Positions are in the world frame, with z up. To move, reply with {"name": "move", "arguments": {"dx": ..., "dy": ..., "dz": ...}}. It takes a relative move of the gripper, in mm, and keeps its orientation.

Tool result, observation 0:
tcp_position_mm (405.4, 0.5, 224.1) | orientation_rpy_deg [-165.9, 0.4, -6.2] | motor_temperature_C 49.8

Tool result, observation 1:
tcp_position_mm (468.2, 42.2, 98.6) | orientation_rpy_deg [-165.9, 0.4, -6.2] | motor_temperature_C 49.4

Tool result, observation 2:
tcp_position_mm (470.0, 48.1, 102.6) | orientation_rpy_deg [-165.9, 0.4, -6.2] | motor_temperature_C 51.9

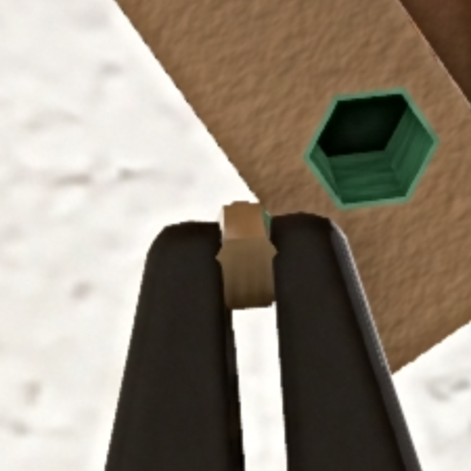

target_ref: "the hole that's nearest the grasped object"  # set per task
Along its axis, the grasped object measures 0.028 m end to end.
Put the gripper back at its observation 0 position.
{"name": "move", "arguments": {"dx": -64.6, "dy": -47.6, "dz": 121.5}}
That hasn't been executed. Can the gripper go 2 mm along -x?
{"name": "move", "arguments": {"dx": -2.0, "dy": 0.0, "dz": 0.0}}
